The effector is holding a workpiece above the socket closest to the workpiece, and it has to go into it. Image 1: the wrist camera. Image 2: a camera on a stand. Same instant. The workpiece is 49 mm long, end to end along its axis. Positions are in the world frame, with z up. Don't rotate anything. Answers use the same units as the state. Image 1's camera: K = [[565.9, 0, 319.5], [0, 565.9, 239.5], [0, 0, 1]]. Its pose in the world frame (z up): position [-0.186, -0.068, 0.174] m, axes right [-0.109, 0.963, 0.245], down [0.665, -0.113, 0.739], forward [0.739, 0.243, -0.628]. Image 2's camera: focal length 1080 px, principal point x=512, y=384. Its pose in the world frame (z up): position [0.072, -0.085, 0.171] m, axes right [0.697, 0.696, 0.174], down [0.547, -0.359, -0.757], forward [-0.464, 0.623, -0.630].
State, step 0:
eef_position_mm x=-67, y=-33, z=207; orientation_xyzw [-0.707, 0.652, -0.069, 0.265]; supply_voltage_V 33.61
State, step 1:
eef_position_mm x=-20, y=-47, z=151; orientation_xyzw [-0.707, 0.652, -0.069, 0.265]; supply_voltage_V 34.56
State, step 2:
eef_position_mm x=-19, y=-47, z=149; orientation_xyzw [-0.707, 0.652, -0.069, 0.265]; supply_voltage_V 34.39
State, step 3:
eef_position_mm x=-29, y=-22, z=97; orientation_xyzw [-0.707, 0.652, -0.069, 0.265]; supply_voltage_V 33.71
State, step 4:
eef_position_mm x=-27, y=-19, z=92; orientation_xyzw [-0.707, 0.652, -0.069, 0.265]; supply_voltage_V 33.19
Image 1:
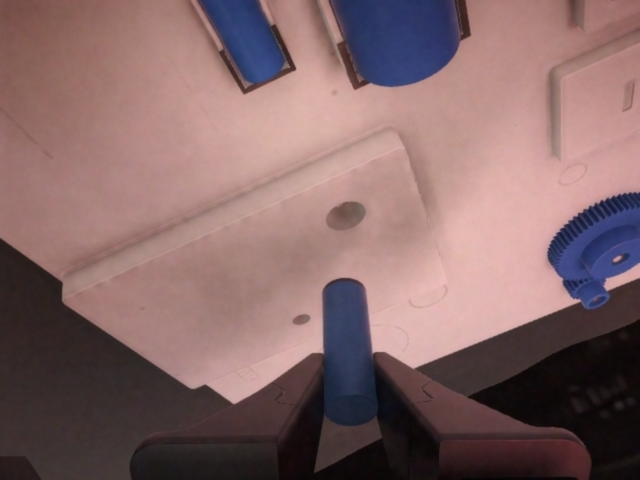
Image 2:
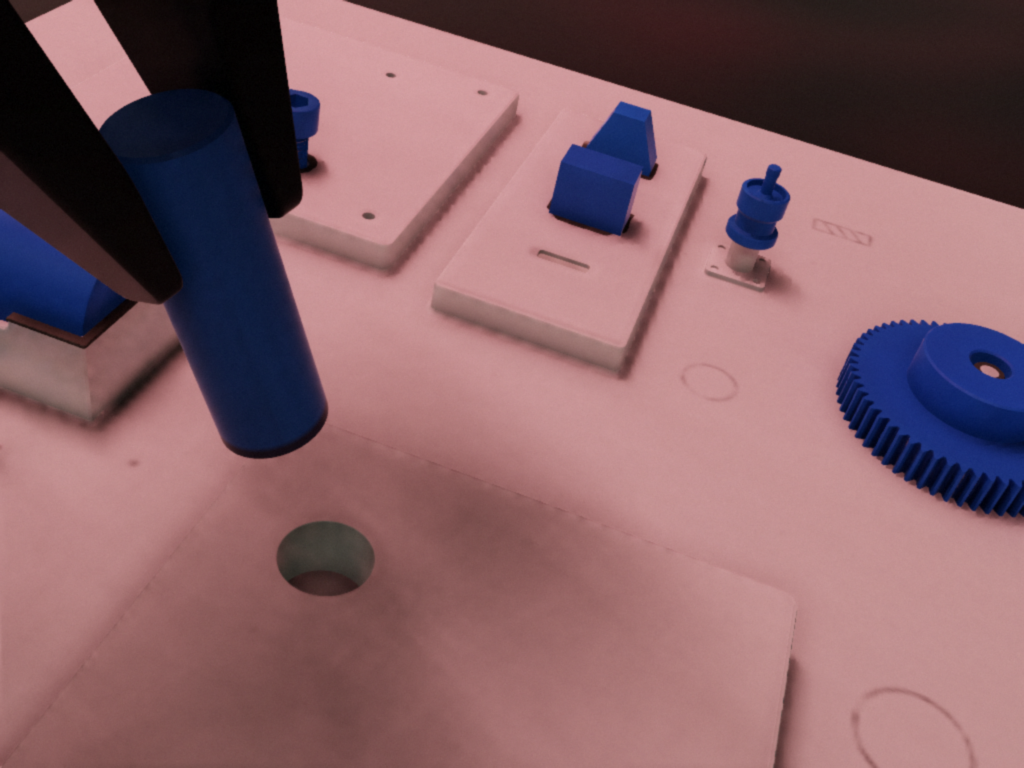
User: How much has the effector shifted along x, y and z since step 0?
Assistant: x=40, y=14, z=-115
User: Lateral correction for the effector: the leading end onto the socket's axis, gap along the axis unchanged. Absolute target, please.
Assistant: x=-26, y=-7, z=92
